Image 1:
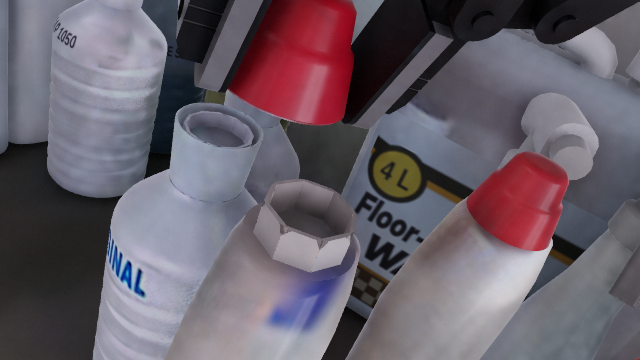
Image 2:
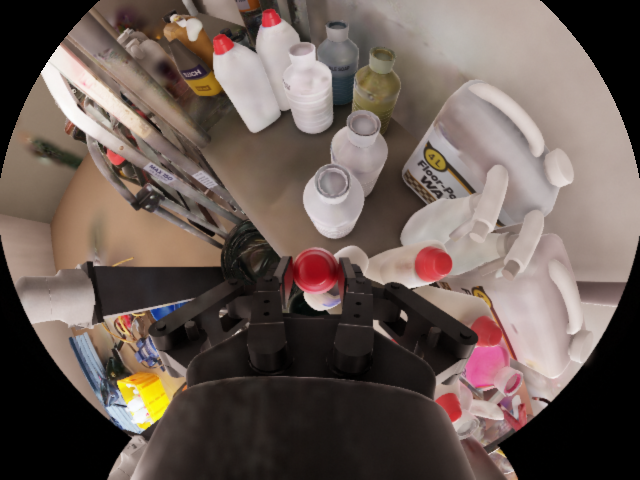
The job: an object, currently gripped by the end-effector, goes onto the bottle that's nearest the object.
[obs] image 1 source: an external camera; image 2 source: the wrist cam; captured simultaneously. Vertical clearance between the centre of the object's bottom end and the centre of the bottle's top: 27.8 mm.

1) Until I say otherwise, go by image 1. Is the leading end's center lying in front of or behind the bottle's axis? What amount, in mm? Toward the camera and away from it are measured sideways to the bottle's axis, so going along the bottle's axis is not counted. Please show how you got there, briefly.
Leading end at [281, 93], bottle at [311, 207]
Gap along the axis ≈ 27.8 mm
Pushed straight on, it lands at [254, 177]
Its miss has a component of 9.1 px away from the viewer
Scale that way ≈ 1.95 px/mm
Offset = 9.1 / 1.95 = 4.7 mm
Answer: 4.7 mm behind
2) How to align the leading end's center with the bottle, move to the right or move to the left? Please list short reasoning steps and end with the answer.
Leading end at [281, 93], bottle at [311, 207]
Gap along the axis ≈ 27.8 mm
Pushed straight on, it lands at [254, 177]
Its miss has a component of 63.5 px to the left
Scale that way ≈ 3.48 px/mm
Offset = 63.5 / 3.48 = 18.2 mm
Answer: Right
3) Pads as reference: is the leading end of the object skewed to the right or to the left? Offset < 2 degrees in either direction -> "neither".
neither
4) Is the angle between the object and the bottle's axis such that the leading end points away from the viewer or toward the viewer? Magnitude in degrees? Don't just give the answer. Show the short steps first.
Leading end at [281, 93]
20 mm back along its center line: [307, 20]
If it were straight, that would be at [304, 20]
The difference has a component of 1.8 px away from the viewer
At about 1.18 px/mm, that's 1.8 / 1.18 = 1.5 mm
Its tail end leans asin(1.5 / 20) = 4° that way, so its leading end points toward the viewer
Answer: 4 degrees toward
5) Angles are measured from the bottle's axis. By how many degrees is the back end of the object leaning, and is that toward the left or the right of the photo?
2°, toward the right.
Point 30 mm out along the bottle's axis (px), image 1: [347, 117]
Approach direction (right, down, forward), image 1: [-0.32, 0.79, 0.52]
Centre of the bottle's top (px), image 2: [335, 283]
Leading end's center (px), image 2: [315, 270]
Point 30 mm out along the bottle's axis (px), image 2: [335, 287]
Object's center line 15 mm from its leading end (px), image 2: [314, 270]
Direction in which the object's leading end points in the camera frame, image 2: [0.01, 0.15, 0.99]
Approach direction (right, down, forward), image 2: [0.07, 0.10, 0.99]
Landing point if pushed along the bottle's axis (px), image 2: [318, 269]
